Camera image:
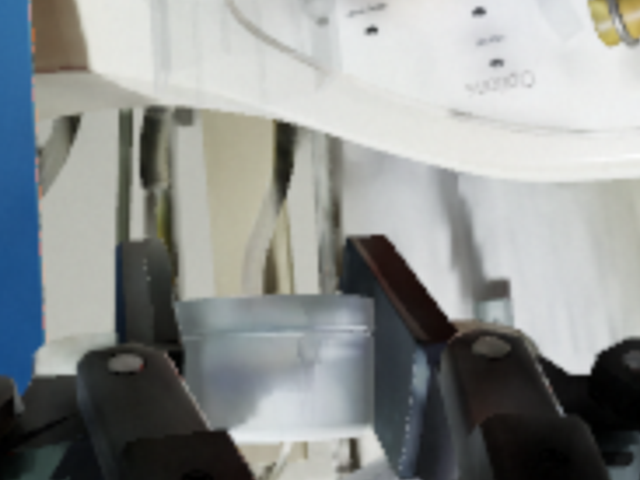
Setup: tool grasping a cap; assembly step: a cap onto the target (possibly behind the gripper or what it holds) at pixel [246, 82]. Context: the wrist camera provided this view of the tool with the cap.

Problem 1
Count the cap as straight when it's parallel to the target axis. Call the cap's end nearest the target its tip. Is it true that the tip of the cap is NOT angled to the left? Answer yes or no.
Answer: yes

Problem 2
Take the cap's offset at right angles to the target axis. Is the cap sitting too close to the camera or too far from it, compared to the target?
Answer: Too far

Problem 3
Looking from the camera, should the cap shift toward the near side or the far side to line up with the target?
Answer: Near side

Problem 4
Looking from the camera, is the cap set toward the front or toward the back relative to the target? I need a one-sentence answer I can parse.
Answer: It is set toward the back.

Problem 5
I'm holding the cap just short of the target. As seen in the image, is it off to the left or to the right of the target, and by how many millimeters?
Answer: To the right, 1.0 mm

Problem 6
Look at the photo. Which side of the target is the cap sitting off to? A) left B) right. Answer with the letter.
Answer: B
